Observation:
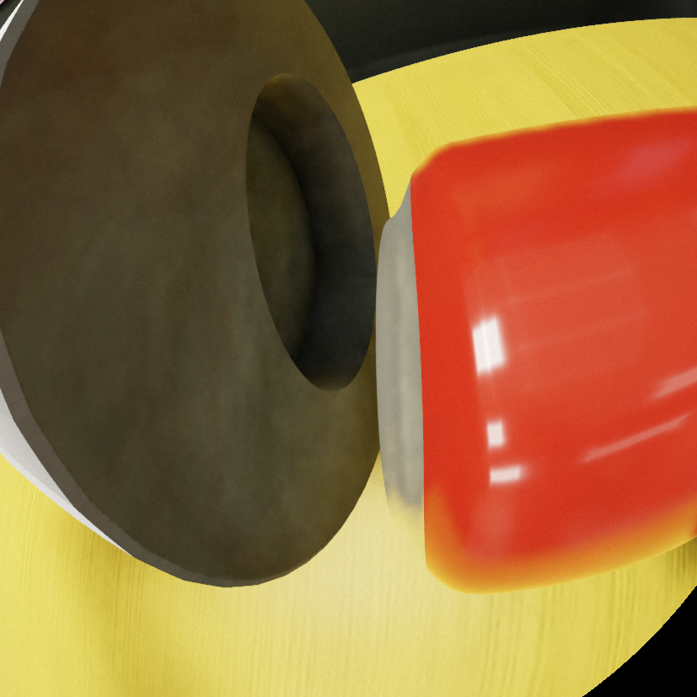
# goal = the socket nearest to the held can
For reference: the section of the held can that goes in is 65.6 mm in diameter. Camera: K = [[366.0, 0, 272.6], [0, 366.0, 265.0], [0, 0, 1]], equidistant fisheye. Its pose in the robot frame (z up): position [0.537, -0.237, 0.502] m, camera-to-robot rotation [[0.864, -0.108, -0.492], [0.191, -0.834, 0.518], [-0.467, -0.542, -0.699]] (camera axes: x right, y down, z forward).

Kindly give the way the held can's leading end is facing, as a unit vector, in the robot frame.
[-1.00, -0.05, 0.00]
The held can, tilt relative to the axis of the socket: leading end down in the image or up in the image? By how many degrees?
down, 2°
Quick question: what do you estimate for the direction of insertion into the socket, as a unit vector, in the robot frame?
[-1.00, 0.00, 0.00]
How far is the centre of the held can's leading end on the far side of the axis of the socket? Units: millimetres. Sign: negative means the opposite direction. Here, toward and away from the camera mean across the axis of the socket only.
-18
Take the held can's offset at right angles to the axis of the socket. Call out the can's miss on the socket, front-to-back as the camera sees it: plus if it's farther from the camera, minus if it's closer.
-18 mm
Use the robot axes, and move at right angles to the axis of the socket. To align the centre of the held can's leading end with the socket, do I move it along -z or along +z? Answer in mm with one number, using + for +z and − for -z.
-1
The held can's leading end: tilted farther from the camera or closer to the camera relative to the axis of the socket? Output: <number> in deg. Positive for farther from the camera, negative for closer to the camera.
-2
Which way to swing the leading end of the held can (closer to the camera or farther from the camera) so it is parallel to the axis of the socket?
farther
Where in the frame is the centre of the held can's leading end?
x=408, y=373
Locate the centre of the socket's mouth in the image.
x=335, y=228
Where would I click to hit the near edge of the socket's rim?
x=246, y=196
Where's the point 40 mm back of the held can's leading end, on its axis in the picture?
x=643, y=338
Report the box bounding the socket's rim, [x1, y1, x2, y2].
[246, 73, 376, 391]
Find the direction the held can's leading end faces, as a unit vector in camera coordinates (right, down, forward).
[-0.87, 0.15, 0.46]
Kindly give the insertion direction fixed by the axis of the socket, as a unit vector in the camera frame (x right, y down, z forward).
[-0.86, 0.11, 0.49]
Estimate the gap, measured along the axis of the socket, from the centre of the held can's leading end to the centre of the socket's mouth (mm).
17 mm
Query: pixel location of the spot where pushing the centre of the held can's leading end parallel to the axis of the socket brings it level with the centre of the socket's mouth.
x=312, y=373
